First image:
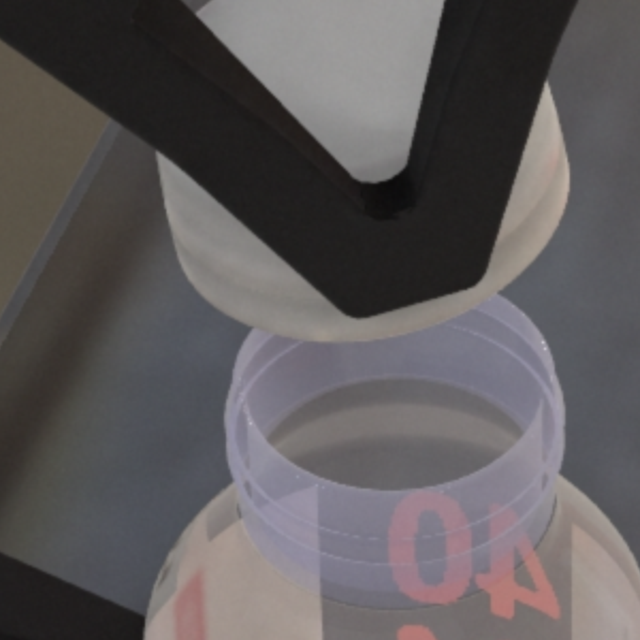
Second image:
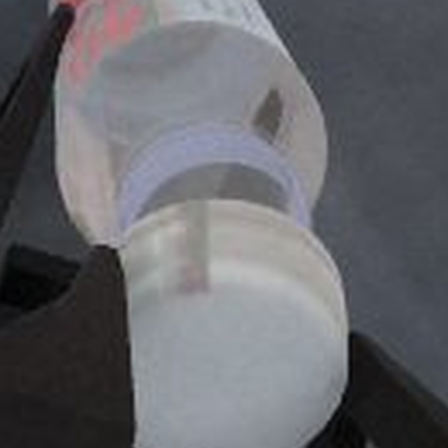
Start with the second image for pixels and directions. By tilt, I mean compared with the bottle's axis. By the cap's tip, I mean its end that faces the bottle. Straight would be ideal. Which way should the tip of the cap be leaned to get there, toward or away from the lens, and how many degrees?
Away from the lens, 4.4°
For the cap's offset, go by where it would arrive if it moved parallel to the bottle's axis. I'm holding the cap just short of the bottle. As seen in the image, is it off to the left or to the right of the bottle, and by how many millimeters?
To the left, 3.2 mm
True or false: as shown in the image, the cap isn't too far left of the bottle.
False
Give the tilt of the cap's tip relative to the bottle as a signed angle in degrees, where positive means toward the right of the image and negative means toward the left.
+7.9°
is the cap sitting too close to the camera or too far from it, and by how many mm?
too close to the camera, 0.9 mm
